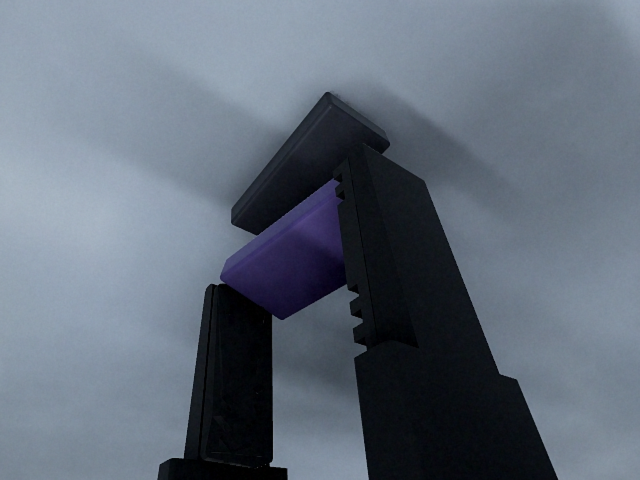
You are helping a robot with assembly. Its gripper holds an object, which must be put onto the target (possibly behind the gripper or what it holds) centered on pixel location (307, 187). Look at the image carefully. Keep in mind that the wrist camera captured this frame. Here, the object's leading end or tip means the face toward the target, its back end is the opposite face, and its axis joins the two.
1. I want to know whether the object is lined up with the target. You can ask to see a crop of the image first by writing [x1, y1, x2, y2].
[160, 0, 490, 330]
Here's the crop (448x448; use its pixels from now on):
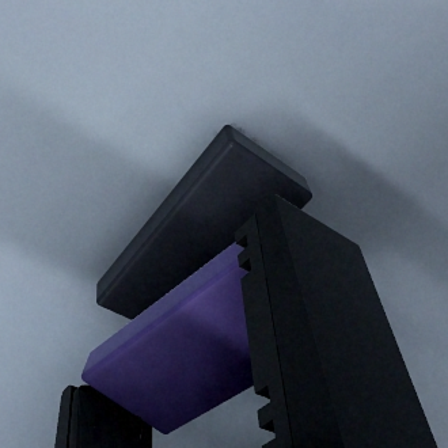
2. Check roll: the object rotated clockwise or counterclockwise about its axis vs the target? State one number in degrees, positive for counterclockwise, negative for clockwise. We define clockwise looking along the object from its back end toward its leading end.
-6.0
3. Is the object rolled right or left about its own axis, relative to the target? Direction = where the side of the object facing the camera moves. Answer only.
Right
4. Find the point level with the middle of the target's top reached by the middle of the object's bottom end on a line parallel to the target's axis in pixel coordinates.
(200, 246)
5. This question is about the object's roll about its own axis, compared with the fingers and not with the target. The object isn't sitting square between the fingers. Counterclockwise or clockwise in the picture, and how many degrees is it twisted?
Clockwise, 5.8°
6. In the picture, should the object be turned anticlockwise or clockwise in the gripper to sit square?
anticlockwise
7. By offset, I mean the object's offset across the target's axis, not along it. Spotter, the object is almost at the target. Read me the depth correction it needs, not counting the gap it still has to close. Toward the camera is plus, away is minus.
-1.7 mm
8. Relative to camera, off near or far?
Near
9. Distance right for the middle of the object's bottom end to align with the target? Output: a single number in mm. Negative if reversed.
-0.4
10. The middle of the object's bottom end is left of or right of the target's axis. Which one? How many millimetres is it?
0.4 mm right
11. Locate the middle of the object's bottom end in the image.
(213, 325)
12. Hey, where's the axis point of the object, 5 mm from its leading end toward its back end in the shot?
(209, 347)
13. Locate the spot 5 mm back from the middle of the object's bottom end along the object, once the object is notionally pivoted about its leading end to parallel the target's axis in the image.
(217, 348)
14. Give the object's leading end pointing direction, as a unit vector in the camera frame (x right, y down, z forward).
[0.12, -0.68, 0.72]
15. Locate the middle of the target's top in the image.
(199, 254)
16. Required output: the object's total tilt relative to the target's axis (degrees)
14.1
